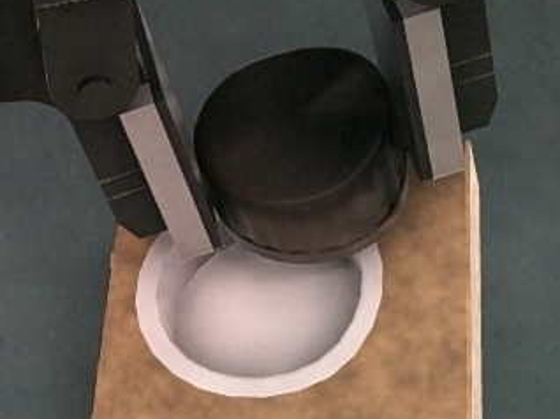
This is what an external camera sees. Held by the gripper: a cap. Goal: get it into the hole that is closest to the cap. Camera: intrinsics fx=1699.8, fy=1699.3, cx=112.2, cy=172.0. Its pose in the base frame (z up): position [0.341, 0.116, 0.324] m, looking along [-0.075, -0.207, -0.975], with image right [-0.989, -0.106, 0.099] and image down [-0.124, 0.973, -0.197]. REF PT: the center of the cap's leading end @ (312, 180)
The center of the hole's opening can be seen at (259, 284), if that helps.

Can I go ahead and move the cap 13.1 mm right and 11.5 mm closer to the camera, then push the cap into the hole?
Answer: Not yet. That move goes the wrong way. Move the cap 13.1 mm left and 11.5 mm closer to the camera. Then guide it straight in.
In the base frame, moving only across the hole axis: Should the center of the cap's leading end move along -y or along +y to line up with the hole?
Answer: +y
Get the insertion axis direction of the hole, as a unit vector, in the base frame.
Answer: [-0.40, 0.36, -0.84]
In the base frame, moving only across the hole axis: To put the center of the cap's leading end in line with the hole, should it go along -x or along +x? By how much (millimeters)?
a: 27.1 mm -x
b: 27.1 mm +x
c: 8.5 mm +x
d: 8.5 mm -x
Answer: c
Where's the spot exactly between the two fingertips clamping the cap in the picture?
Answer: (299, 147)
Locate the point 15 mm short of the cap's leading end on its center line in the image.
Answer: (294, 125)
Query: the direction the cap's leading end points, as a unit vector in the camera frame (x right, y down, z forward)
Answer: [0.27, 0.55, 0.79]
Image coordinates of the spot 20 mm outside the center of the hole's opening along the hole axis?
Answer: (231, 213)
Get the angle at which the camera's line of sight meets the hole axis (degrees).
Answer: 34°
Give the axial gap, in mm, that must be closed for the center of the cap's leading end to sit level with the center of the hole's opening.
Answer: 5.0 mm
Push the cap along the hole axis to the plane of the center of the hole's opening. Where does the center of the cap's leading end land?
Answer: (318, 198)
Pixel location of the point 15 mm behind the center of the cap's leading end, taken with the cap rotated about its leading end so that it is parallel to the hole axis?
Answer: (294, 123)
